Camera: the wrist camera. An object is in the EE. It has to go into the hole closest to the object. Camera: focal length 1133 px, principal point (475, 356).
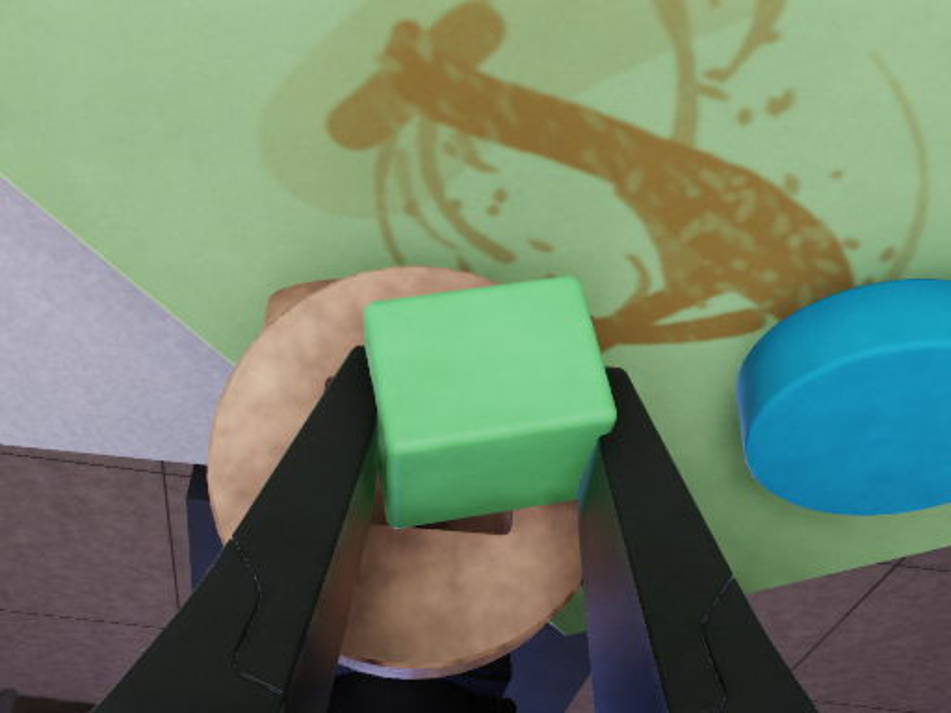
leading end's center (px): (473, 448)
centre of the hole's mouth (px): (416, 454)
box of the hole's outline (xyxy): [308, 375, 520, 535]
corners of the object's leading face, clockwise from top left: (365, 397), (552, 370), (585, 500), (387, 532)
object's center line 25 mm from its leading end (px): (487, 364)
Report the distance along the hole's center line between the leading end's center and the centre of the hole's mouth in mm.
Hard to tell from nearly end-on: about 0 to 7 mm. A look from the side would settle it.
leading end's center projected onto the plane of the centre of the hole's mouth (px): (472, 452)
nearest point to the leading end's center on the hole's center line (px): (416, 450)
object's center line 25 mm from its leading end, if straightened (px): (485, 393)
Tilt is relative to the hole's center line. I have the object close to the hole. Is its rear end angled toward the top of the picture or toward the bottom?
Top
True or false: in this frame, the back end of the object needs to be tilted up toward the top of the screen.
False
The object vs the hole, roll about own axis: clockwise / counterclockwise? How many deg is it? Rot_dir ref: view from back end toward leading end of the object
counterclockwise, 15°
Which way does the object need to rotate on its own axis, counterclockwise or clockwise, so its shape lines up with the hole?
clockwise
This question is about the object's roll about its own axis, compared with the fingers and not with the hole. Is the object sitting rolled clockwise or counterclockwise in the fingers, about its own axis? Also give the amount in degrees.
counterclockwise, 14°
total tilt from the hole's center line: 8°
